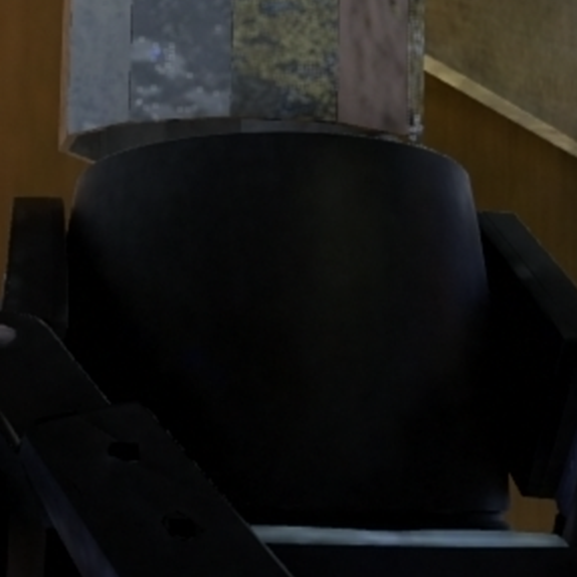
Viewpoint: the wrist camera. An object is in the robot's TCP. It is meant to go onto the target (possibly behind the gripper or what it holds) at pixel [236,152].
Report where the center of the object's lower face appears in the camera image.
(267, 182)
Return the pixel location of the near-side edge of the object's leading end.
(270, 128)
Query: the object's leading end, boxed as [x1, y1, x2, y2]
[76, 128, 468, 221]
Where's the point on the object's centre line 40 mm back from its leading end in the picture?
(269, 488)
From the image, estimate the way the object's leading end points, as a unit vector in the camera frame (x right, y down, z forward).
[0.02, -0.98, 0.17]
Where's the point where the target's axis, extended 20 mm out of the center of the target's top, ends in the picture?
(234, 295)
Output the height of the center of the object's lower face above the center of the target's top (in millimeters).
5 mm
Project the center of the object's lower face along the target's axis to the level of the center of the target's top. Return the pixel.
(267, 143)
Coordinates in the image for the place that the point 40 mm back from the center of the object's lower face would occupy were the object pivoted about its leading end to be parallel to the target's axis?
(263, 486)
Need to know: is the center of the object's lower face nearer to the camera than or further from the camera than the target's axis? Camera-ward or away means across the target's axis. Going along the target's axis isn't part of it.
Nearer
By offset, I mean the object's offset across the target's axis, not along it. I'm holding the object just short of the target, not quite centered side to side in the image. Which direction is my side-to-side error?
Rightward.
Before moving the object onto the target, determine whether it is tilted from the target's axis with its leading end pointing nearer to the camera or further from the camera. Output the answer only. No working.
Further
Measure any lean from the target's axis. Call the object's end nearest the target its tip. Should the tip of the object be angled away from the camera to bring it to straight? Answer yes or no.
no
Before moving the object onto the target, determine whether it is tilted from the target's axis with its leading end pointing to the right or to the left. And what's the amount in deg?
Left, 1°
